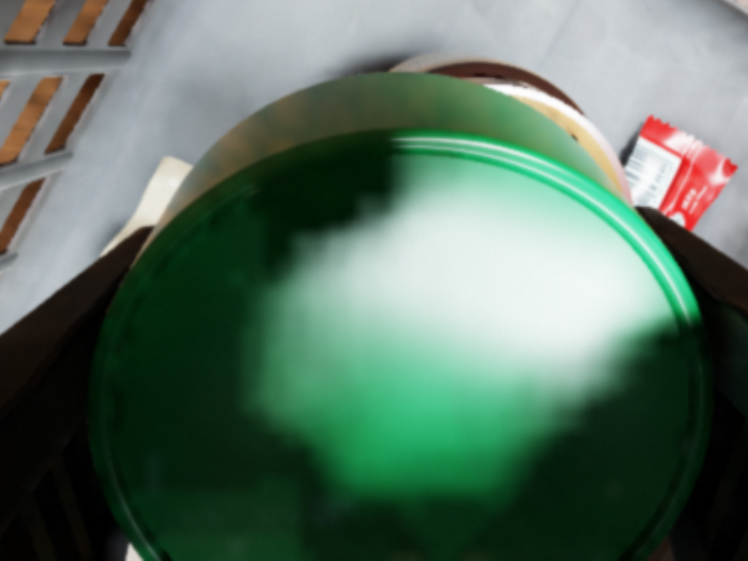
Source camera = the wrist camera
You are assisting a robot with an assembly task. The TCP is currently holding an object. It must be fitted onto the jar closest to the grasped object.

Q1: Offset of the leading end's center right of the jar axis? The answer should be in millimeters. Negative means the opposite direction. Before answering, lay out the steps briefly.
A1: Leading end at (395, 309), jar at (492, 227)
Gap along the axis ≈ 44.4 mm
Pushed straight on, it lands at (387, 213)
Its miss has a component of 94.7 px left
Scale that way ≈ 4.86 px/mm
Offset = 94.7 / 4.86 = 19.5 mm
Answer: -19.5

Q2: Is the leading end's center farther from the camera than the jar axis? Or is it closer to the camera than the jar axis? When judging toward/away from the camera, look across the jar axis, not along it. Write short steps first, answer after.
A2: Leading end at (395, 309), jar at (492, 227)
Gap along the axis ≈ 44.4 mm
Pushed straight on, it lands at (387, 213)
Its miss has a component of 48.4 px closer to the camera
Scale that way ≈ 4.81 px/mm
Offset = 48.4 / 4.81 = 10.1 mm
Answer: closer

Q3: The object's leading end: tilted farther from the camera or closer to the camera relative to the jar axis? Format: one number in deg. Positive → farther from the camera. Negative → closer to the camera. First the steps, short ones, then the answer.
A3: If it were straight, the object would be seen about 25° from end-on
It's seen about 35° from end-on
Its rear end leans 35 - 25 = 10° farther from the camera, so its leading end points closer to the camera
Answer: -10

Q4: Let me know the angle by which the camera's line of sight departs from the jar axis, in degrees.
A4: 21°

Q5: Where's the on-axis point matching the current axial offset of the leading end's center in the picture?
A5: (553, 331)
